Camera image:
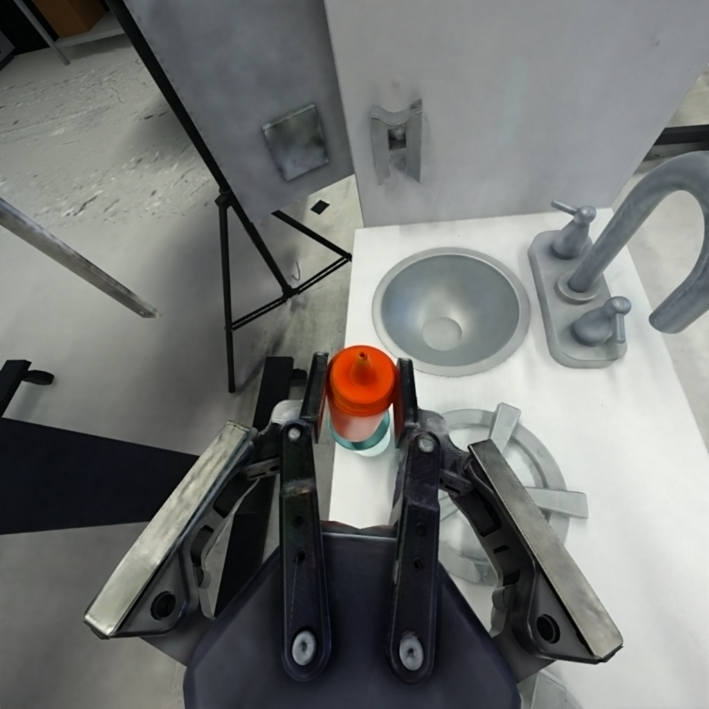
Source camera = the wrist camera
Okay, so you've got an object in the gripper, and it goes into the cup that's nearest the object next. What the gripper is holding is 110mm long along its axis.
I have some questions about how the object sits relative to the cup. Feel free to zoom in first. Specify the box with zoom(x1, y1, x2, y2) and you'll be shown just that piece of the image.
zoom(250, 310, 450, 510)
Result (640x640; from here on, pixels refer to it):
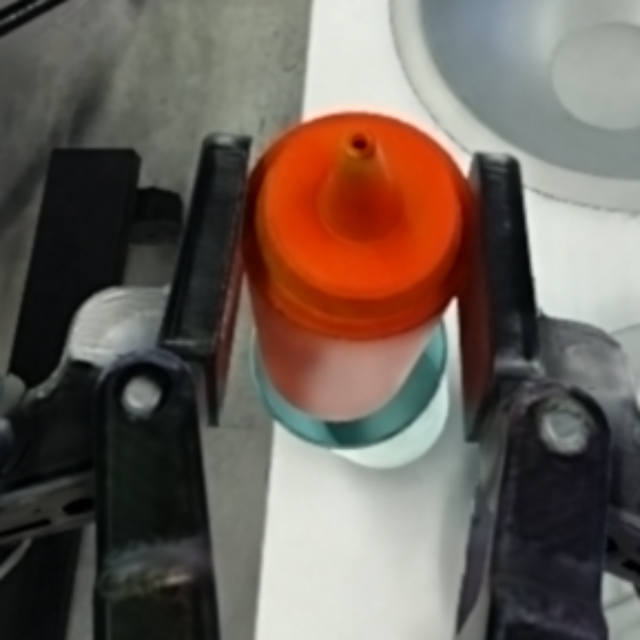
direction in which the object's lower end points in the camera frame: [-0.04, 0.40, 0.92]
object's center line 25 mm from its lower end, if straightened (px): (315, 313)

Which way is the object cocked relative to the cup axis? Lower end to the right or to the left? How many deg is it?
left, 12 degrees

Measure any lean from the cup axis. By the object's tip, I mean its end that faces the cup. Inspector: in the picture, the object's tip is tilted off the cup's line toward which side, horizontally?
Left
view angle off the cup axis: 16 degrees
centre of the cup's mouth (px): (346, 345)

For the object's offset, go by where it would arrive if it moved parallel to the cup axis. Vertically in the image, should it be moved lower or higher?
Higher

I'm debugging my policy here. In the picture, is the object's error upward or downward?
Downward

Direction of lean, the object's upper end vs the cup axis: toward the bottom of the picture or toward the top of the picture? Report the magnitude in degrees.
down, 2 degrees

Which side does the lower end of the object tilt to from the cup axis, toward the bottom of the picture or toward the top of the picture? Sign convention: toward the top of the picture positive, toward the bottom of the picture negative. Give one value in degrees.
2
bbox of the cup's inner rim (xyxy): [253, 254, 442, 443]
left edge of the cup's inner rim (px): (253, 349)
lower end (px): (336, 343)
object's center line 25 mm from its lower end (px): (340, 316)
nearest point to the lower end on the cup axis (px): (338, 332)
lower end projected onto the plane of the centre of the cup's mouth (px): (344, 355)

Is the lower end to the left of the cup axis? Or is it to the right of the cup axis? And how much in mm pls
left, 0.5 mm

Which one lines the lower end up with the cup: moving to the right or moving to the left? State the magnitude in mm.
right, 0.5 mm
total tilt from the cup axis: 12 degrees
